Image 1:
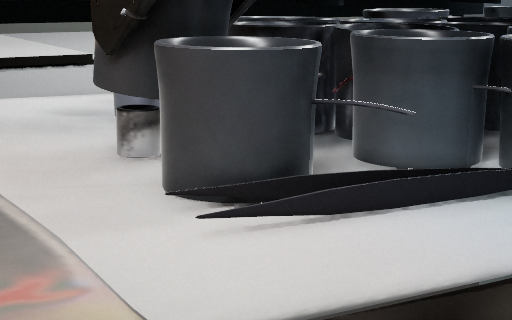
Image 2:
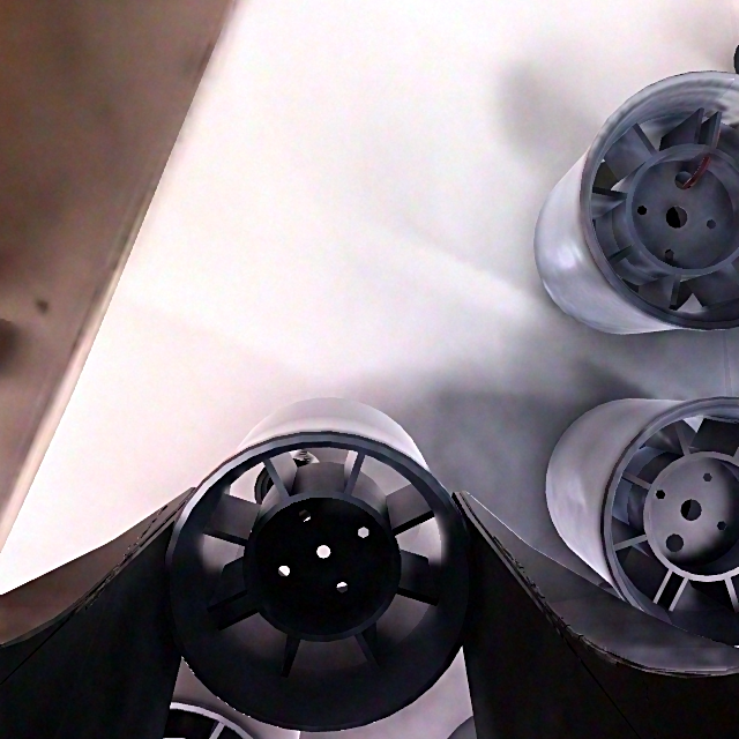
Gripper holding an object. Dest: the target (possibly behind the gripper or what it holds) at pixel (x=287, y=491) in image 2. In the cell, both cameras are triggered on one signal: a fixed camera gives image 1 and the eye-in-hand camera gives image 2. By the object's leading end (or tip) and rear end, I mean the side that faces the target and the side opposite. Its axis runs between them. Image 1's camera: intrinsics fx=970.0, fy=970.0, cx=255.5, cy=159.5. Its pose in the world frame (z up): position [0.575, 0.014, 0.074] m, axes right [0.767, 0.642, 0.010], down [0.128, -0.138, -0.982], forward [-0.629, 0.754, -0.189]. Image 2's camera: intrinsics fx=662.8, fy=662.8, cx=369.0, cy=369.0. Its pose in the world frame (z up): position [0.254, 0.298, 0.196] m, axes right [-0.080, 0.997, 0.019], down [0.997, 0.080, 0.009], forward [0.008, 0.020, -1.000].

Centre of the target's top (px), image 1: [138, 107]
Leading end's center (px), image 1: [156, 87]
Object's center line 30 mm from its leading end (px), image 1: [163, 14]
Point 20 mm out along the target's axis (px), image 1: [137, 57]
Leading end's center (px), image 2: [328, 498]
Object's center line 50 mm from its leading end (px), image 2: [320, 587]
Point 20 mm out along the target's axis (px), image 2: [279, 508]
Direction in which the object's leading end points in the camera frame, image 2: [-0.03, -0.12, 0.99]
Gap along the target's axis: 7.1 mm
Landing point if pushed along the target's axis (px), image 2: [329, 493]
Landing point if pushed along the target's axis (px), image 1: [157, 104]
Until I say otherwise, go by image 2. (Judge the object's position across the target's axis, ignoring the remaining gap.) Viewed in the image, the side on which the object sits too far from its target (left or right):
Right
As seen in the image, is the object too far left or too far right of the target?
Too far right
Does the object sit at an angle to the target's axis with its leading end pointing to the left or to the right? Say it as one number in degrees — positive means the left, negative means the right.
1
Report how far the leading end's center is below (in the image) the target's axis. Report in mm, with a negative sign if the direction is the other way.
0.5
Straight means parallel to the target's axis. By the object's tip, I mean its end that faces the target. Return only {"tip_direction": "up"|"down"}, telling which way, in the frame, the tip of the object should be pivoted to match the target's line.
{"tip_direction": "down"}
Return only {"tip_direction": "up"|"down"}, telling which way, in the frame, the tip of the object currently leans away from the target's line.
{"tip_direction": "up"}
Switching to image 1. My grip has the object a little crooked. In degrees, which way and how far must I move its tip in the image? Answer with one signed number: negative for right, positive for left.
-5°
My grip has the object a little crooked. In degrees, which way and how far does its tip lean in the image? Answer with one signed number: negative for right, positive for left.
5°
